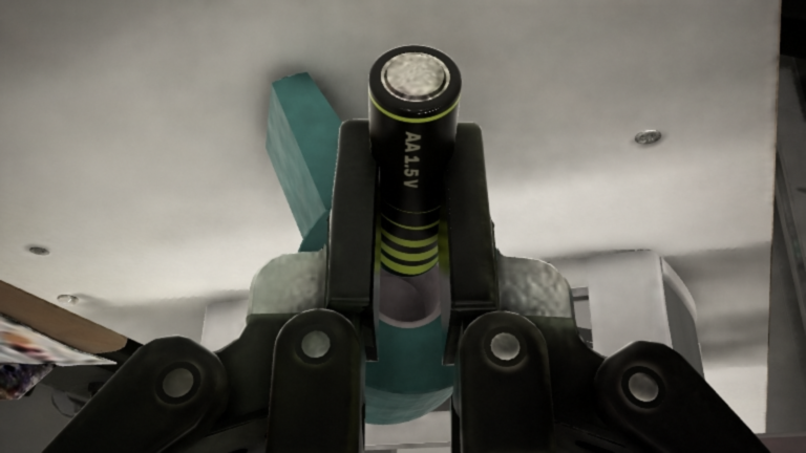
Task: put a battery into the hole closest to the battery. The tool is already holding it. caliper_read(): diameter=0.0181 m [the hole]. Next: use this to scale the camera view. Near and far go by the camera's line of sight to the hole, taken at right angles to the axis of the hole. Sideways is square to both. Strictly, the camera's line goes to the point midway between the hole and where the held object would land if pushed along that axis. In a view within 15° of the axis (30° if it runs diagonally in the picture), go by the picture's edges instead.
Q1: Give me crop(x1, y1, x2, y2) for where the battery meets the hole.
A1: crop(270, 50, 580, 360)
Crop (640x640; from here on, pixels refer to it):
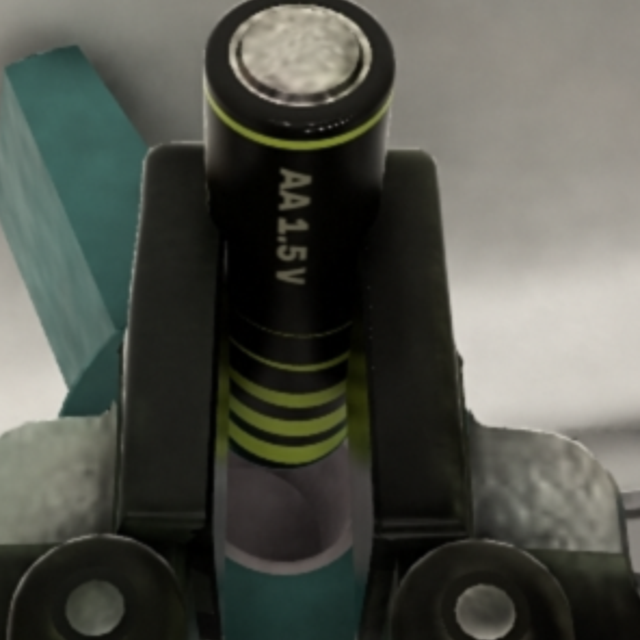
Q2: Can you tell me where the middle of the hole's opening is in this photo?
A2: (278, 482)
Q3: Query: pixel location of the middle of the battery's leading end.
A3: (282, 417)
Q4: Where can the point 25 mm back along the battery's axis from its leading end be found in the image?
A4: (289, 264)
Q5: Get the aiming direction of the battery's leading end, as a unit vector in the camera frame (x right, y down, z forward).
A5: [-0.02, 0.55, 0.83]
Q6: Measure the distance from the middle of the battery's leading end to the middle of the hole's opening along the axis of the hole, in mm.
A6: 17
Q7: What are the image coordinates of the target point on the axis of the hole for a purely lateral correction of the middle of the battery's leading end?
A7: (313, 419)
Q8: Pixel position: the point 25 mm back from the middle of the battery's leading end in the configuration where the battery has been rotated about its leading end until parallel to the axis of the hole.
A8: (342, 299)
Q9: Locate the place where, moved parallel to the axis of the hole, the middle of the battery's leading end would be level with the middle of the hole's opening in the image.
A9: (249, 480)
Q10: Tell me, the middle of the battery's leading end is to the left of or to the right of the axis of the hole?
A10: Left
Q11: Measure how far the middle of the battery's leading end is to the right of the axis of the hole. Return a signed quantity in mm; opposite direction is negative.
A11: -3
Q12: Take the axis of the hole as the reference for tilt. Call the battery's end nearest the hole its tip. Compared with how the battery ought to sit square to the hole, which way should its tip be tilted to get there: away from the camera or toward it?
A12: Away from the camera
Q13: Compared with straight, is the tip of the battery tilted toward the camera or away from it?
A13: The tip is tilted 2° toward the camera.
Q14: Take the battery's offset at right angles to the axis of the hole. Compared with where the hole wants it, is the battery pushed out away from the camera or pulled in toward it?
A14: Pulled in
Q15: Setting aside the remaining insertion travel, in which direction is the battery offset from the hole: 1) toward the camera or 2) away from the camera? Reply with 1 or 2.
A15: 1
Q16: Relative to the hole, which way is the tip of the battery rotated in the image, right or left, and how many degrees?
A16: Right, 13 degrees
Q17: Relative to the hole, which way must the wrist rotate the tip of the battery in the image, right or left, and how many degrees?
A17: Left, 13 degrees
